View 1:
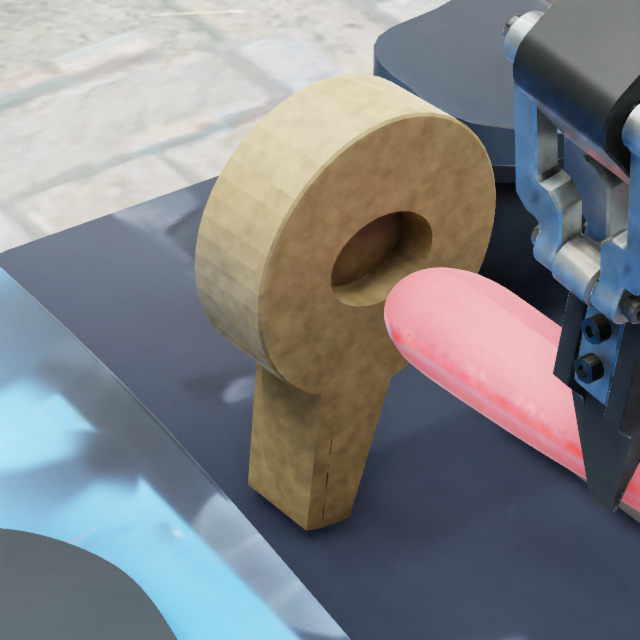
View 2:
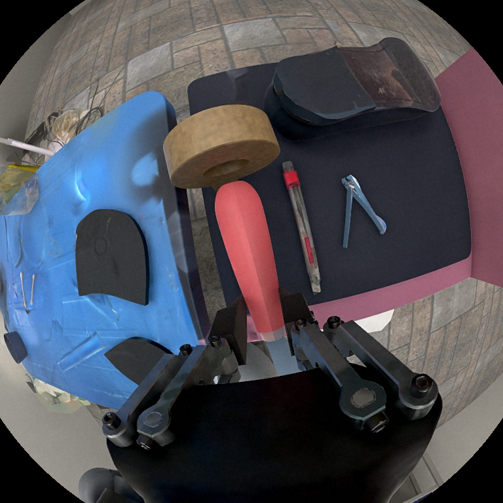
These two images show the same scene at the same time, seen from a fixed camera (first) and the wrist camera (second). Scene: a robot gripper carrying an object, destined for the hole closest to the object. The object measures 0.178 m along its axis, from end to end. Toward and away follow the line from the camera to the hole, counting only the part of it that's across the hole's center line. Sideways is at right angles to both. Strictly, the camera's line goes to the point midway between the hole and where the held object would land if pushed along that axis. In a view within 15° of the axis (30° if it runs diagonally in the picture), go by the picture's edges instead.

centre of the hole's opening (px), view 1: [382, 259]
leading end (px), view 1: [411, 295]
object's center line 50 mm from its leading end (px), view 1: [561, 388]
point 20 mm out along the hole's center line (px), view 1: [439, 296]
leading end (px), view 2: [231, 184]
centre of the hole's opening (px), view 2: [226, 168]
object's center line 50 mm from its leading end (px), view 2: [252, 255]
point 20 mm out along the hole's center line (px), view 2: [234, 196]
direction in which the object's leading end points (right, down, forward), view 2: [-0.28, -0.96, -0.06]
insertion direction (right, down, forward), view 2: [-0.29, -0.95, -0.10]
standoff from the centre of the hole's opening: 10 mm
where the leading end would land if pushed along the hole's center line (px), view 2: [227, 170]
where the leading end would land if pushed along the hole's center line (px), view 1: [381, 275]
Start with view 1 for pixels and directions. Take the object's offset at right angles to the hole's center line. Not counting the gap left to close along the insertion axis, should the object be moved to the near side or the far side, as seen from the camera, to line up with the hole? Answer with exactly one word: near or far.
near
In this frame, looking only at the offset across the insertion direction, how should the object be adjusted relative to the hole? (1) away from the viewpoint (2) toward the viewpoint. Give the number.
2
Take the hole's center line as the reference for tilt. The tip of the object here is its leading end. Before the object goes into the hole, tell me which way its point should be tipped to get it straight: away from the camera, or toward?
Toward
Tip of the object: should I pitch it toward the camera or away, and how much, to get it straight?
Toward, 2°
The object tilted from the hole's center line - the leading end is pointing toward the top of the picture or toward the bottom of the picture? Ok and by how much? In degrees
down, 1°
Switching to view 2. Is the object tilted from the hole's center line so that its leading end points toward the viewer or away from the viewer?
away
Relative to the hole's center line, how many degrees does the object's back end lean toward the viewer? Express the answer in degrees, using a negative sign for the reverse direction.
2
